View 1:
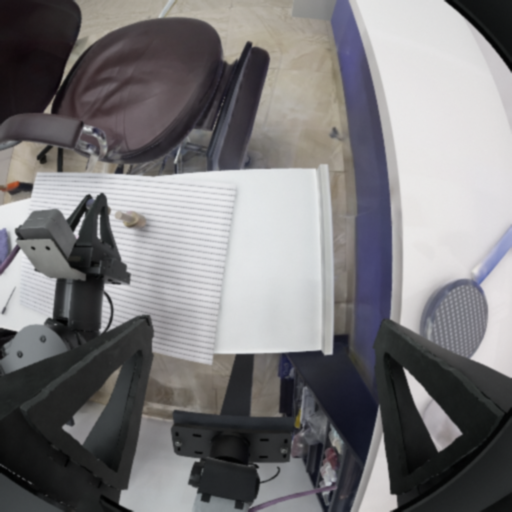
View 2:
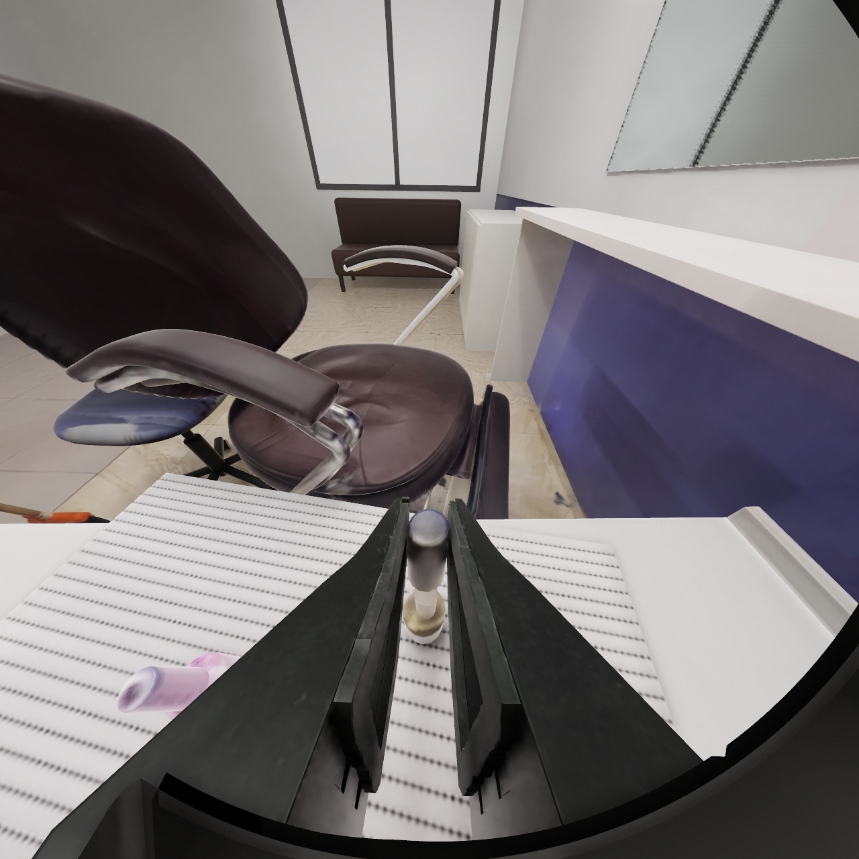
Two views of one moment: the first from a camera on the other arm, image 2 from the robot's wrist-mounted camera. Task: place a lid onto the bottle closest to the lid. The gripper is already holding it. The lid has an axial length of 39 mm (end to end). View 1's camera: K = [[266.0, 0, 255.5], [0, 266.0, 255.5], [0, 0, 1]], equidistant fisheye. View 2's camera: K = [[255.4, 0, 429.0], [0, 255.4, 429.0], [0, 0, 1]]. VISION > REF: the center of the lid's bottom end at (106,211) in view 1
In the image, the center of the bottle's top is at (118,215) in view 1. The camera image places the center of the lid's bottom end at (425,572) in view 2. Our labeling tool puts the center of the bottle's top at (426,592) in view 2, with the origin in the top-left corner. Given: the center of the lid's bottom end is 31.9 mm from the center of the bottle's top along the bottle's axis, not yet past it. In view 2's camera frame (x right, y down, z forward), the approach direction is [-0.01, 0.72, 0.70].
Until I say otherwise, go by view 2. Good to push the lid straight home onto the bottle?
Not yet. Tilt the lid's back end 4 deg down in the image, pivoting on its leading end. Then push it straight on.
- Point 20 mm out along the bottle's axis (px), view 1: (110,212)
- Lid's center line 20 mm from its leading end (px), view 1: (98,207)
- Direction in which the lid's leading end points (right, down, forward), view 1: [-0.01, 0.08, 1.00]
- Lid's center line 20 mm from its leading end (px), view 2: (427,551)
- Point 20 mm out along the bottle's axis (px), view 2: (426,580)
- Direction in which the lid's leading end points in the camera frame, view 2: [-0.03, 0.76, 0.65]
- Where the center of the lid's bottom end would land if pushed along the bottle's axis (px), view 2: (425,592)
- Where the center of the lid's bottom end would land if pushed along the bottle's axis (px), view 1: (118,215)

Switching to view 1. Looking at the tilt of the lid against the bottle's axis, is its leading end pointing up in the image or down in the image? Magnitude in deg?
Down, 4 deg

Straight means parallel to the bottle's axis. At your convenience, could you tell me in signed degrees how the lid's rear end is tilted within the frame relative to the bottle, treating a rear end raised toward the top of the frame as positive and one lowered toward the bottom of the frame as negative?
+4°
